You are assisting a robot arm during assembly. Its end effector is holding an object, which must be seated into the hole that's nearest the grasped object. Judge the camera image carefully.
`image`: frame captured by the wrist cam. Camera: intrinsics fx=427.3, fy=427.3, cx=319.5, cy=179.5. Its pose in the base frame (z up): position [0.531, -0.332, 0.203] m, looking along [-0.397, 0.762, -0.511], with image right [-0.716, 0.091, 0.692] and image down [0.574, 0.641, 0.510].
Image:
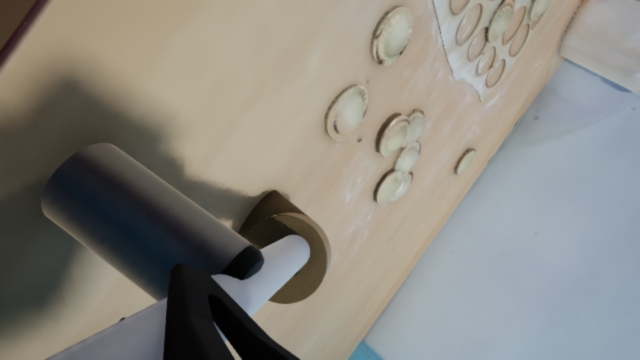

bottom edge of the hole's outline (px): [283, 279]

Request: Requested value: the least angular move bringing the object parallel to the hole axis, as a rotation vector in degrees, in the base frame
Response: [-1, 0, 1]

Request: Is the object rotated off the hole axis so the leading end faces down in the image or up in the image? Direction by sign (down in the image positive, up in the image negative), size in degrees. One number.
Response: 1.1

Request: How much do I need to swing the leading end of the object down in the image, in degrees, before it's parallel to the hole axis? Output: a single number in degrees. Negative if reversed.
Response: -1.1
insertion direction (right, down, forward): [0.15, -0.01, 0.99]
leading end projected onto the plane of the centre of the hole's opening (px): [294, 250]
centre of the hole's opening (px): [283, 259]
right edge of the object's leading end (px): [310, 251]
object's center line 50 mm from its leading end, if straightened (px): [276, 265]
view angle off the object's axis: 15.0°
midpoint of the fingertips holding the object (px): [162, 296]

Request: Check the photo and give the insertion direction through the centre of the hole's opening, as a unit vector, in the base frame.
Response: [-0.51, 0.76, -0.40]
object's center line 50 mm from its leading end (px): [276, 264]

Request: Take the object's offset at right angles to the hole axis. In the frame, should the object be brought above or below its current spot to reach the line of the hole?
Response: Below

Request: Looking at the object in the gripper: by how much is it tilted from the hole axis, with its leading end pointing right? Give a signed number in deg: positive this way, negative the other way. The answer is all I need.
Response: -0.1

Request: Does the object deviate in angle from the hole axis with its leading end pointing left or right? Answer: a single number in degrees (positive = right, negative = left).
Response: -0.1
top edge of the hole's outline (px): [283, 239]
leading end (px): [293, 251]
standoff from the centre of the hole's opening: 3 mm
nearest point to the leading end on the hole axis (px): [282, 260]
